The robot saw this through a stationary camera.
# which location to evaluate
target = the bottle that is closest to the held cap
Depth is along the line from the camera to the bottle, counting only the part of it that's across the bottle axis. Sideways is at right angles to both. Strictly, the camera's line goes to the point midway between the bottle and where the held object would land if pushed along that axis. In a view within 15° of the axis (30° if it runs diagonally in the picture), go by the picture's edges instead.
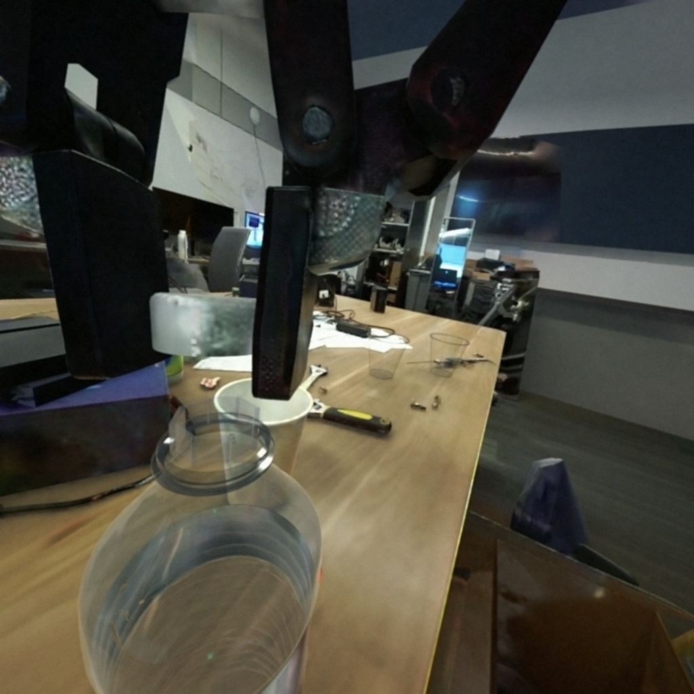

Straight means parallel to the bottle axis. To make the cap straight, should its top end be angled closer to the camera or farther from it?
It should be angled closer to the camera.

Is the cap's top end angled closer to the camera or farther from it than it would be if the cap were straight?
It's angled farther from the camera.

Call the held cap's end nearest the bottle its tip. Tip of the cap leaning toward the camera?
Yes
